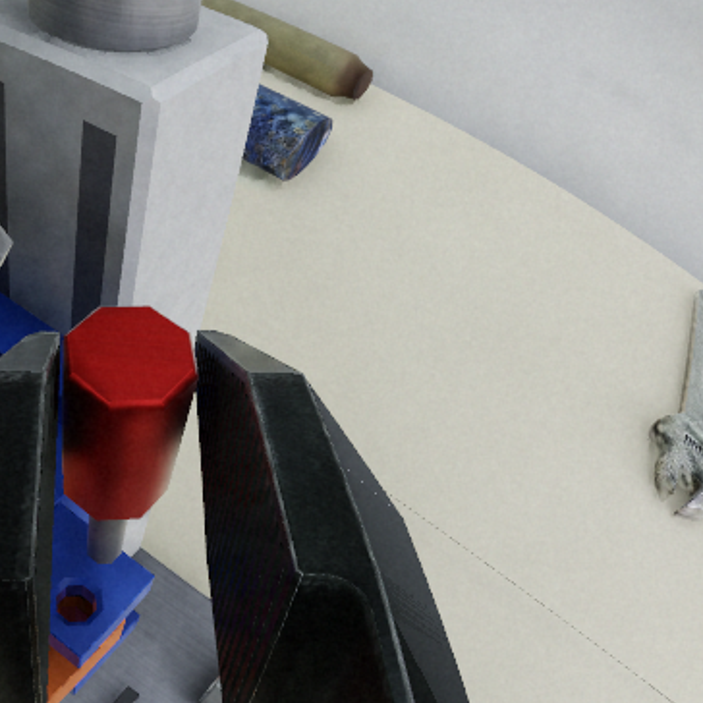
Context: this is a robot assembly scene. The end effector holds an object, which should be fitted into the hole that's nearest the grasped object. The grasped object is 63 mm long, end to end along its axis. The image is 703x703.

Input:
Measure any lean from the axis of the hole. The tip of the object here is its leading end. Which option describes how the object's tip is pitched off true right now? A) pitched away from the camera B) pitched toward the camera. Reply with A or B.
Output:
A
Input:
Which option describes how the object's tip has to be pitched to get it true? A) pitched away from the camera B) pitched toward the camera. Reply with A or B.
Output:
B
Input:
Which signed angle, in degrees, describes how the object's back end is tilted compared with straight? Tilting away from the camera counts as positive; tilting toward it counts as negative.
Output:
-3°
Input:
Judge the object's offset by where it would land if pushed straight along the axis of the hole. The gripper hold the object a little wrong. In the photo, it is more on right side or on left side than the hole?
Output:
Right side
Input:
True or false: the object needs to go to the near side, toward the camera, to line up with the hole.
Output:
True
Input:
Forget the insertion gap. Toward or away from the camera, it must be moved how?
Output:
Toward the camera
